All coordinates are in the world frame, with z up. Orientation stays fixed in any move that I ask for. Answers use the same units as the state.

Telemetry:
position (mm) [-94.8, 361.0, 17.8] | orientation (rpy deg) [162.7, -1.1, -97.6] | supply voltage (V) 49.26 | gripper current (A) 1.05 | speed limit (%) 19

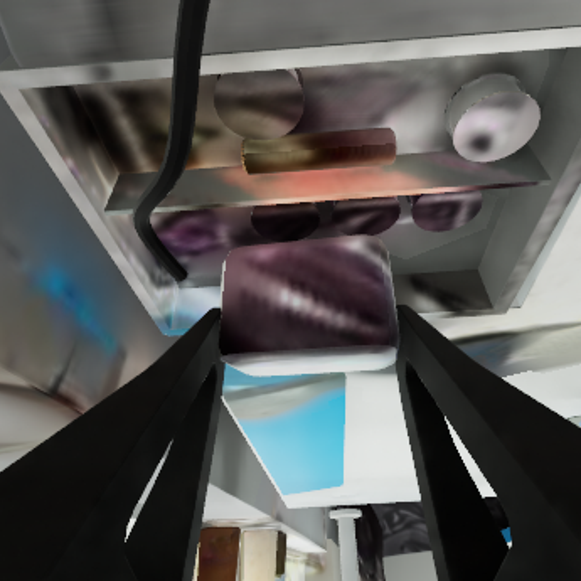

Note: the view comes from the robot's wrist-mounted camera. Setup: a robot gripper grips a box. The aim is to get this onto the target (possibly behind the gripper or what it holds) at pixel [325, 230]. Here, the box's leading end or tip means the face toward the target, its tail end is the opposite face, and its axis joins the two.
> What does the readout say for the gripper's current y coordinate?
361.0

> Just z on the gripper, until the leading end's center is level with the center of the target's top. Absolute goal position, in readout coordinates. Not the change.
[-94.8, 361.0, 2.9]
